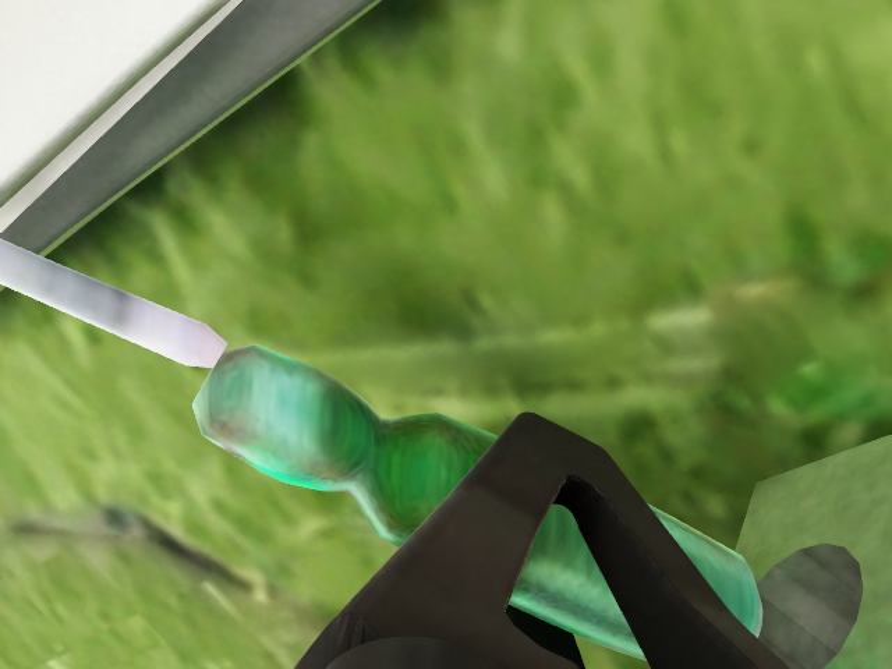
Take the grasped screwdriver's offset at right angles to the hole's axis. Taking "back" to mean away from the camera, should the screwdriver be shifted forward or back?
forward

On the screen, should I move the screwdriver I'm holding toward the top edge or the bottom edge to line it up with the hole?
top

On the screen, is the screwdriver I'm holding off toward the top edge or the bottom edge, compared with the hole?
bottom

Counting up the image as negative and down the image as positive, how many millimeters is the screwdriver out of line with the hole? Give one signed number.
+5.8 mm

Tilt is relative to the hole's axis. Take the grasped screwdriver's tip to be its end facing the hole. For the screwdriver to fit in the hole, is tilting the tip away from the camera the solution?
No

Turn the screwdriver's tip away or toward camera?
toward

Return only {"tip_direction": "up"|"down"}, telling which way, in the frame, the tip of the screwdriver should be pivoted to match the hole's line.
{"tip_direction": "down"}
